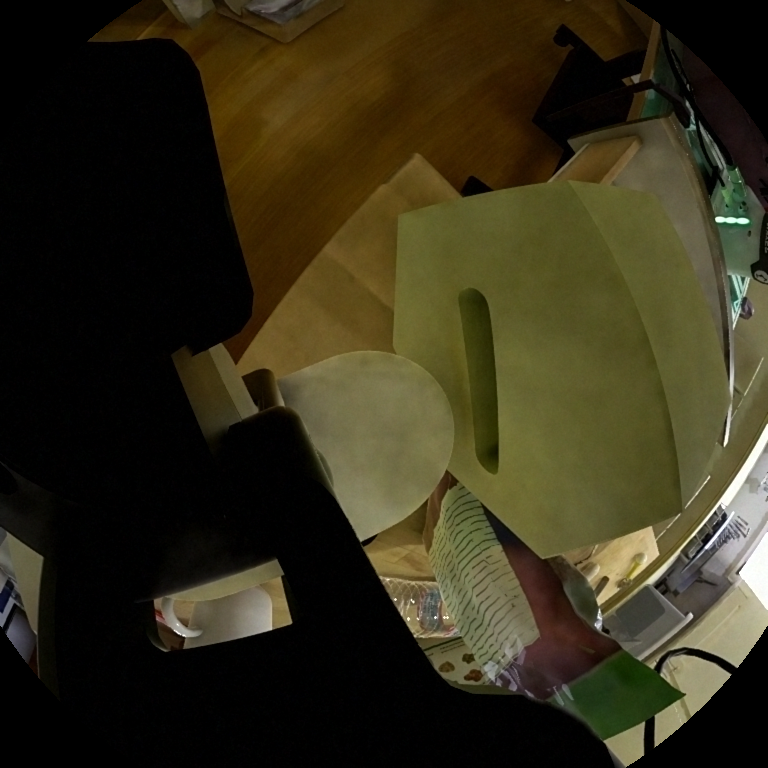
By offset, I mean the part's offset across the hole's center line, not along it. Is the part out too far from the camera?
Yes
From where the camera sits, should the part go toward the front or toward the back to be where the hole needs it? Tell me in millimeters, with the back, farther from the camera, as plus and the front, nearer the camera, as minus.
-10.7 mm
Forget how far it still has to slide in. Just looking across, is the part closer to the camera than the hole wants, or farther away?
farther away
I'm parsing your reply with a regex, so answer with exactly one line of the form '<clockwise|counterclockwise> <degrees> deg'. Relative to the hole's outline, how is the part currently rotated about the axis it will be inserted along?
counterclockwise 4 deg
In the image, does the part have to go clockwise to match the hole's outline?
Yes.
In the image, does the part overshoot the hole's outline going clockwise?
No.
